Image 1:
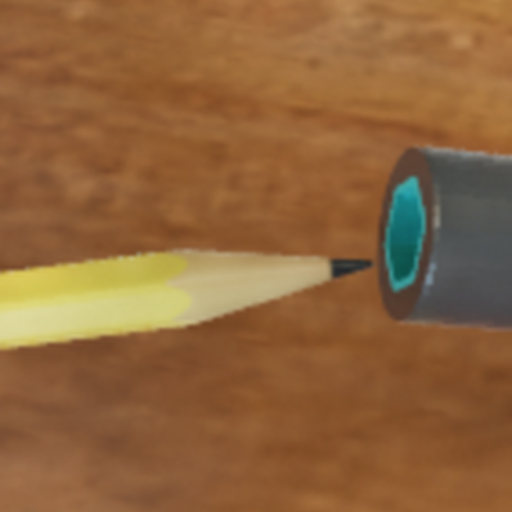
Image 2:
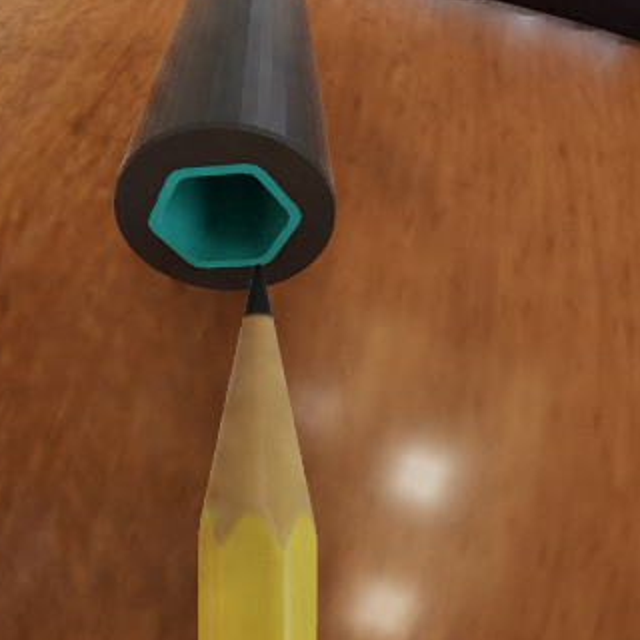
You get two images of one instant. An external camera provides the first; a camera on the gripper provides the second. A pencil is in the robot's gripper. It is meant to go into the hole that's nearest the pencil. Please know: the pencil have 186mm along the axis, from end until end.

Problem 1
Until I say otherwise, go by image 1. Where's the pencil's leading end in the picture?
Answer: (374, 263)

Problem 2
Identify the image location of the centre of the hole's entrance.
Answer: (404, 234)

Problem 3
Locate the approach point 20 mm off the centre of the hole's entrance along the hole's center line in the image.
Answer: (205, 214)

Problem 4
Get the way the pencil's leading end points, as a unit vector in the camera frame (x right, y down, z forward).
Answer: [0.99, -0.13, -0.04]

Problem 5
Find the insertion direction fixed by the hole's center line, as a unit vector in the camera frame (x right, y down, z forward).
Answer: [0.97, 0.09, 0.23]

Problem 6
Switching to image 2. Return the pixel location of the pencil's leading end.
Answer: (258, 263)

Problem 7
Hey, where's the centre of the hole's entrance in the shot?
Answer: (223, 221)

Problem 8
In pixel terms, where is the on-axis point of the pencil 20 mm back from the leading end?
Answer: (256, 539)

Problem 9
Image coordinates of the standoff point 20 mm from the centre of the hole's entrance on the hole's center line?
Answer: (200, 476)

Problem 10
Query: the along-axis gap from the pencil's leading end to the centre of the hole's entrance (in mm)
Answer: 3 mm

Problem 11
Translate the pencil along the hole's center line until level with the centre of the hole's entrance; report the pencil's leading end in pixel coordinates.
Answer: (258, 236)

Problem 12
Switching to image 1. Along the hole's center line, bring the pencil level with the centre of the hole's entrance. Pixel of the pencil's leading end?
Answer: (402, 265)

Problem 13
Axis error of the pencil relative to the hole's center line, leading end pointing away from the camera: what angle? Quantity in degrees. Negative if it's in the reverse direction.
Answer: -15.6

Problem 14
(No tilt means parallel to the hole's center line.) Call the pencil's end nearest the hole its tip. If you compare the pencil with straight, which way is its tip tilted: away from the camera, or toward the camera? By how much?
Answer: Toward the camera, 15.6 degrees

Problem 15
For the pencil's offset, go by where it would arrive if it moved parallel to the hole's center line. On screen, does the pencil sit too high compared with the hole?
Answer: No

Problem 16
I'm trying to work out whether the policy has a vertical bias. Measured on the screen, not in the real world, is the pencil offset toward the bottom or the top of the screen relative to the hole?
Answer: Bottom

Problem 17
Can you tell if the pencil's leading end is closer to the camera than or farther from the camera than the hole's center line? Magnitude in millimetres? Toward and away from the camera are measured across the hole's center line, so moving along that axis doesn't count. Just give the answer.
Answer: 0 mm
